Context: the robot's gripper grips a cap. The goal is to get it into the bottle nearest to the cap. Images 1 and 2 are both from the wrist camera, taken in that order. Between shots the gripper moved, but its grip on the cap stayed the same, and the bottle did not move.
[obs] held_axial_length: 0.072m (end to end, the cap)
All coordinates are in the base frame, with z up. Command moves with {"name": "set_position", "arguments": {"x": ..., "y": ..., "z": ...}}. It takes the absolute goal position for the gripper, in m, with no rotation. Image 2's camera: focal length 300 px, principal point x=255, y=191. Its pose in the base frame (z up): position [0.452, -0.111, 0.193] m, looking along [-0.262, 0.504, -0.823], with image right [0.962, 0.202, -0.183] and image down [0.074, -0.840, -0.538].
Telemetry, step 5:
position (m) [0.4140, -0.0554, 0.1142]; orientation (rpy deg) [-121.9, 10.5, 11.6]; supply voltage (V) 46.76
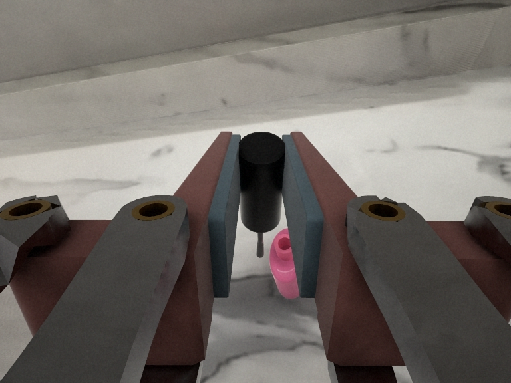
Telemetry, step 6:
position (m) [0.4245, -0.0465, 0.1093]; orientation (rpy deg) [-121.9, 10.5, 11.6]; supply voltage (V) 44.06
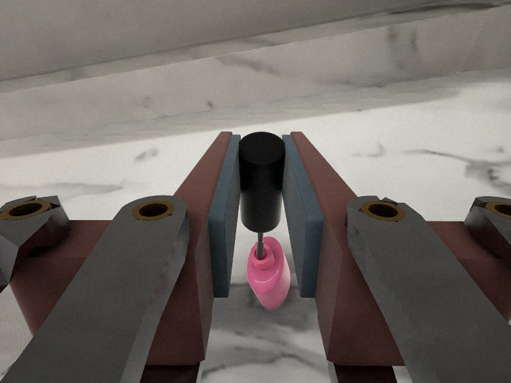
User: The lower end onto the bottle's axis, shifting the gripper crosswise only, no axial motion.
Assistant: {"name": "set_position", "arguments": {"x": 0.4240, "y": -0.0451, "z": 0.1093}}

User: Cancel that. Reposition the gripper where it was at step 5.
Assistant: {"name": "set_position", "arguments": {"x": 0.4140, "y": -0.0554, "z": 0.1142}}

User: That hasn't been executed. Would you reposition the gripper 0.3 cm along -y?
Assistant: {"name": "set_position", "arguments": {"x": 0.4245, "y": -0.0495, "z": 0.1093}}
